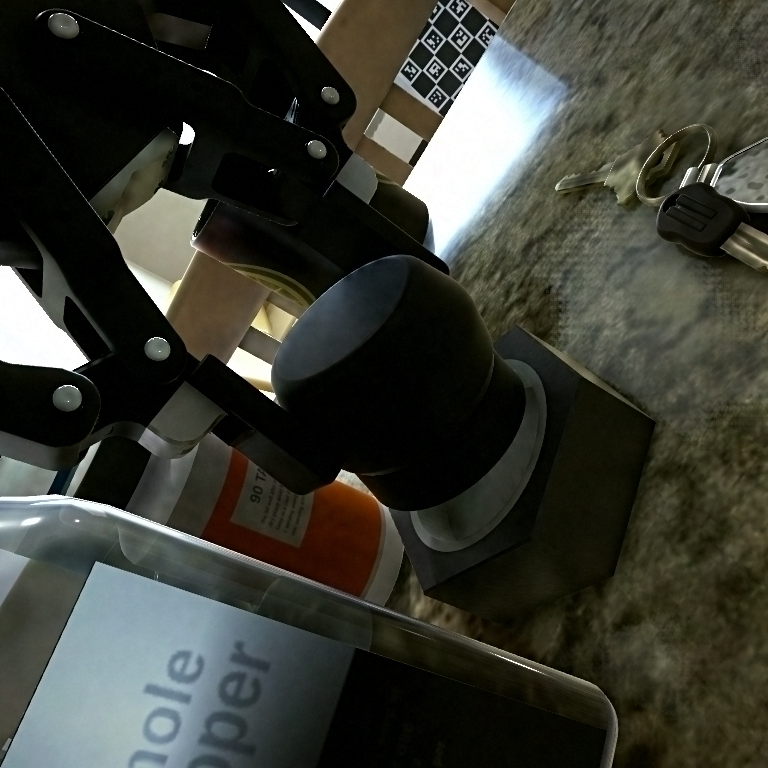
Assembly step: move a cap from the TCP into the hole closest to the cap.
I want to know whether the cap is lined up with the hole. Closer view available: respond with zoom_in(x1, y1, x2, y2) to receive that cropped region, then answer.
zoom_in(160, 270, 620, 730)
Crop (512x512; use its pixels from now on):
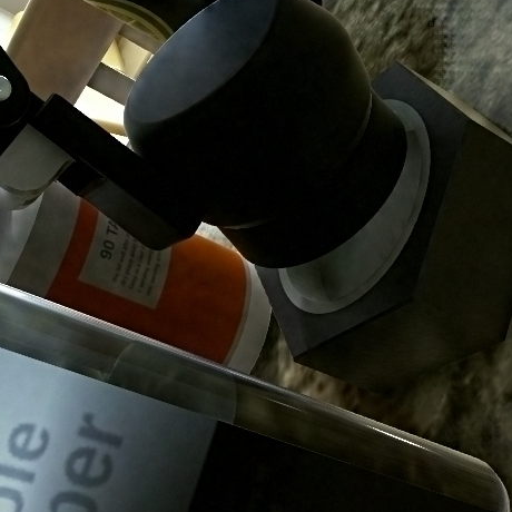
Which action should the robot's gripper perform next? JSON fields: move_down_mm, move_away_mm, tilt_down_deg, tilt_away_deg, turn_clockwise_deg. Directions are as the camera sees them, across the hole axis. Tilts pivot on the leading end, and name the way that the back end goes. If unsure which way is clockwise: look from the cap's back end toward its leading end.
{"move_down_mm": 1.0, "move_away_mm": 3.2, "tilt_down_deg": 17, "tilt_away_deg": 7, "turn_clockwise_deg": 0}
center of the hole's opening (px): (346, 202)
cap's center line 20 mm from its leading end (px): (264, 124)
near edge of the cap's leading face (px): (375, 216)
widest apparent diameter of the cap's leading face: 209 px
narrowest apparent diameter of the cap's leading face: 118 px
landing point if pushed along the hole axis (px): (354, 201)
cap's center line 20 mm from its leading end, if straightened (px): (244, 145)
